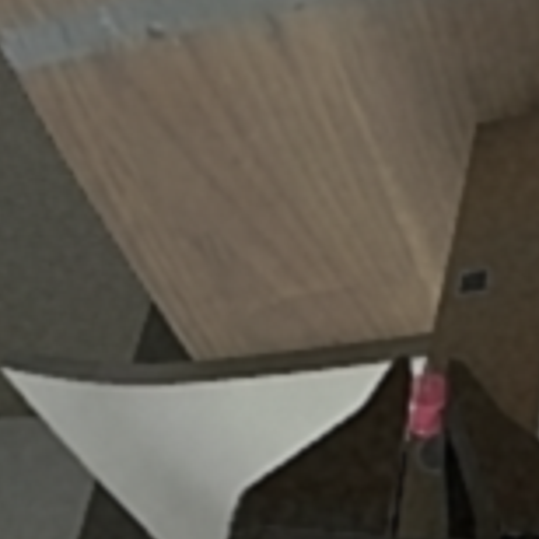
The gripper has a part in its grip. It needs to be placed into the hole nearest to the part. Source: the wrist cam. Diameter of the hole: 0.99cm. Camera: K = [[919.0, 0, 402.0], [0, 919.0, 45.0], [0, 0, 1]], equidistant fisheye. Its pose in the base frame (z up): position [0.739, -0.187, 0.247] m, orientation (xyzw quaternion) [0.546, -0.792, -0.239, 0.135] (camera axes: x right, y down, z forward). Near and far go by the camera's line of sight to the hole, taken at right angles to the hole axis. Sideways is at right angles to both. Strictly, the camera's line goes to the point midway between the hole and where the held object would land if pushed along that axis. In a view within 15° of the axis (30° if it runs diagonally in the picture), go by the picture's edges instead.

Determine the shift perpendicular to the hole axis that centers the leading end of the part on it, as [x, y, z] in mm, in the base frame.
[0.0, 0.2, 0.2]

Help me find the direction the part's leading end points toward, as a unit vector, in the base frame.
[-0.91, 0.41, -0.05]

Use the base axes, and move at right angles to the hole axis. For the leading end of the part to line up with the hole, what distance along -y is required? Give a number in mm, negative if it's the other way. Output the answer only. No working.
-0.2

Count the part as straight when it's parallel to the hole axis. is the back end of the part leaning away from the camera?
no

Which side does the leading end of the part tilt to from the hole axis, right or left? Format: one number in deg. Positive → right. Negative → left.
-20
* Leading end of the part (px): [423, 422]
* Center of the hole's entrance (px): [440, 450]
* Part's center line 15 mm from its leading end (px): [428, 384]
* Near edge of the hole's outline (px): [450, 464]
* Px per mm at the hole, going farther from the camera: 3.5
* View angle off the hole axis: 38 degrees
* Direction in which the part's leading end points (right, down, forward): [-0.04, 0.82, 0.57]
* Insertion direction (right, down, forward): [0.37, 0.80, 0.48]
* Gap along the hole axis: 11.4 mm
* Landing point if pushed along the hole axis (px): [441, 449]
